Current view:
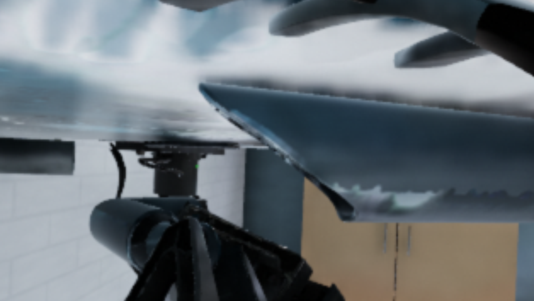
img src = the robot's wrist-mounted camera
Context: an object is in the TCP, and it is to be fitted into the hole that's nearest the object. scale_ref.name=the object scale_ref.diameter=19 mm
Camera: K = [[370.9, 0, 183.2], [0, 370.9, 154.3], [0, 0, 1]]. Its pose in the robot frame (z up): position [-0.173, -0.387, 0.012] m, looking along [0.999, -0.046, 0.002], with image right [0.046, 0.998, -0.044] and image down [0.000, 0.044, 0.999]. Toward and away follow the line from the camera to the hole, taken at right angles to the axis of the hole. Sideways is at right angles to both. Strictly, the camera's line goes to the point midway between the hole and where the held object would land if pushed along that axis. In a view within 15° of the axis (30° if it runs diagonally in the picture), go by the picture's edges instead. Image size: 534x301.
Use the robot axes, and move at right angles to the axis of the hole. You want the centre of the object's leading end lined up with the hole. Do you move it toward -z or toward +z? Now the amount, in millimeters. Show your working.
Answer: Move toward the bottom of the picture ≈ 0.0 mm, along [-0.25, -0.37, 0.90]
Move away from the viewer ≈ -1.7 mm, along [0.49, 0.75, 0.45]
z: 0.0 × 0.9 + -1.7 × 0.45 = -0.8 mm
So: 0.8 mm -z
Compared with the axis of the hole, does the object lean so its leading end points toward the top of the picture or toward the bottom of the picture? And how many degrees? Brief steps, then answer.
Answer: Leading end at (164, 245)
10 mm back along its center line: (178, 246)
If it were straight, that would be at (176, 250)
The difference has a component of 5.1 px toward the top of the picture
At about 2.57 px/mm, that's 5.1 / 2.57 = 2.0 mm
Its back end leans asin(2.0 / 10) = 12° that way, so its leading end points toward the bottom of the picture
So: 12° down
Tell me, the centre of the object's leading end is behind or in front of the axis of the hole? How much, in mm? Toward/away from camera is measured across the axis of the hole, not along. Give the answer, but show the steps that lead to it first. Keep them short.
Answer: Leading end at (164, 245), hole at (156, 241)
Gap along the axis ≈ 3.9 mm
Pushed straight in, it lands at (160, 243)
Its miss has a component of 3.4 px away from the viewer
Scale that way ≈ 2.01 px/mm
Offset = 3.4 / 2.01 = 1.7 mm
So: 1.7 mm behind
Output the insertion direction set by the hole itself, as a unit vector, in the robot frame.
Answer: [0.83, -0.55, 0.01]
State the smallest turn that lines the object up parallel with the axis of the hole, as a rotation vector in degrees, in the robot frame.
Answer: [5, 8, 7]
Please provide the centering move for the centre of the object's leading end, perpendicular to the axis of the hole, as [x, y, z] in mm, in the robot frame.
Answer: [-0.8, -1.3, -0.8]
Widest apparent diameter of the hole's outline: 58 px
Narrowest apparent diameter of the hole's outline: 49 px
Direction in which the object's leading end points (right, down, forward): [-0.62, 0.14, 0.77]
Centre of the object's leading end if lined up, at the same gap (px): (161, 243)
